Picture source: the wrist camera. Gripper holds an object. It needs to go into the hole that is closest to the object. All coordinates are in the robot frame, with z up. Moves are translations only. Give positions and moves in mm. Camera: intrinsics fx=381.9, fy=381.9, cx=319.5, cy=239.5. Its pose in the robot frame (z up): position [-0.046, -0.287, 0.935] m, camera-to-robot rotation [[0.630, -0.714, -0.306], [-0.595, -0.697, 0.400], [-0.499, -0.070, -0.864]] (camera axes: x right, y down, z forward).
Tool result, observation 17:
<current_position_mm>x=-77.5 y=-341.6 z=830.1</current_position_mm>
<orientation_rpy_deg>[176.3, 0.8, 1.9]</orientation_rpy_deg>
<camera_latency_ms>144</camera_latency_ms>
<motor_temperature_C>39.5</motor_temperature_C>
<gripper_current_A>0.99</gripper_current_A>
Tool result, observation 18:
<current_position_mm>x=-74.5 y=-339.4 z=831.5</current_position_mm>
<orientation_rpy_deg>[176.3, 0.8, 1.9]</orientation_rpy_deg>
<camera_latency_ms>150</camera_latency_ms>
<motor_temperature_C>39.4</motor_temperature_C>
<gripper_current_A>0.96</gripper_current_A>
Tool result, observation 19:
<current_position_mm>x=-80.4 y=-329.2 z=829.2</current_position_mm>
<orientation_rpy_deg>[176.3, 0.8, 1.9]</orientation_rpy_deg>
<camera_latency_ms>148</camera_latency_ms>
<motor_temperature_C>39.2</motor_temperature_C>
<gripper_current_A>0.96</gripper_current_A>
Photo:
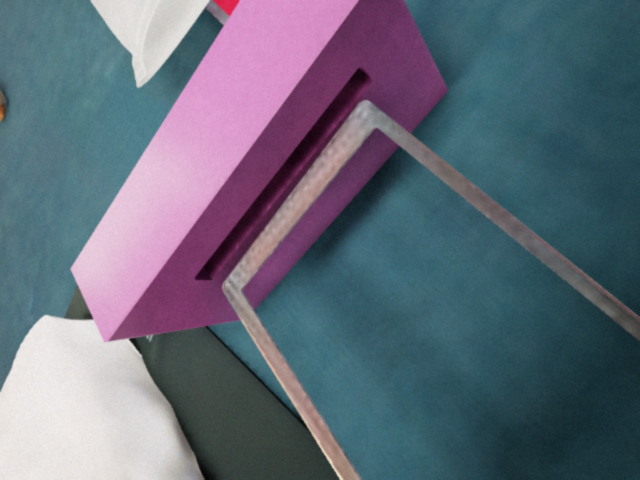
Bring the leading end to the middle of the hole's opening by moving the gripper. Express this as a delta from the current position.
x=2.7 y=1.9 z=7.6
